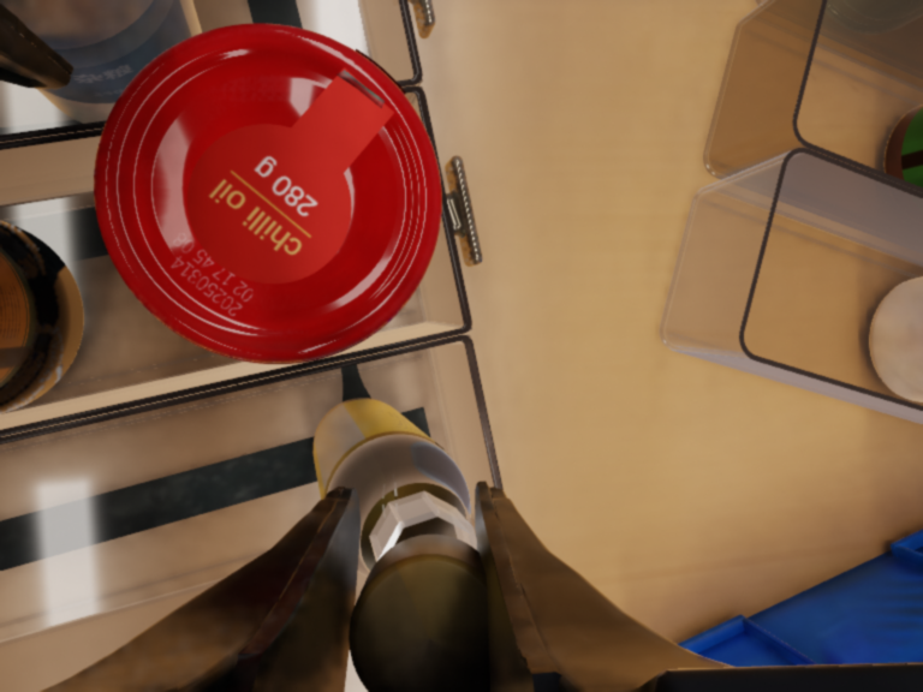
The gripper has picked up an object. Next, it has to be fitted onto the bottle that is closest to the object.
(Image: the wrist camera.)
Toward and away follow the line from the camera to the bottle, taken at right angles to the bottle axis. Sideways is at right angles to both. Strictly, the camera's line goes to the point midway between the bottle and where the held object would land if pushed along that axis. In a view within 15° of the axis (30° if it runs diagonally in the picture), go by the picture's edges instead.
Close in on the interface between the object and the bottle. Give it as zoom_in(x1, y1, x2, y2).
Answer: zoom_in(340, 372, 660, 692)
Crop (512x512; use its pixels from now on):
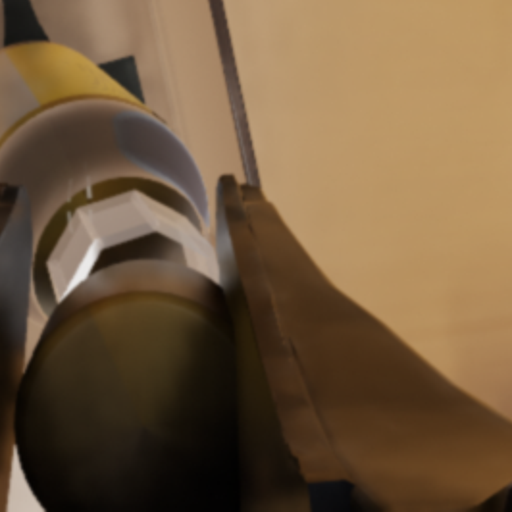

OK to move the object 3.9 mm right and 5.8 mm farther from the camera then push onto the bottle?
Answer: Not yet. That move goes the wrong way. Swing the object's back end 8° right and 11° farther from the camera, pivoting on its leading end. Shift the object 3.9 mm right and 5.8 mm closer to the camera. Then slide it straight on.
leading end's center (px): [147, 372]
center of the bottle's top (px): [146, 304]
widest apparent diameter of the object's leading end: 231 px
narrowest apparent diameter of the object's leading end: 224 px
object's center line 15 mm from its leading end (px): [144, 413]
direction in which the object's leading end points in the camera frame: [-0.02, 0.07, 1.00]
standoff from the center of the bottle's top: 3.8 mm
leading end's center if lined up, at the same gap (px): [153, 315]
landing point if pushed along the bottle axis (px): [141, 360]
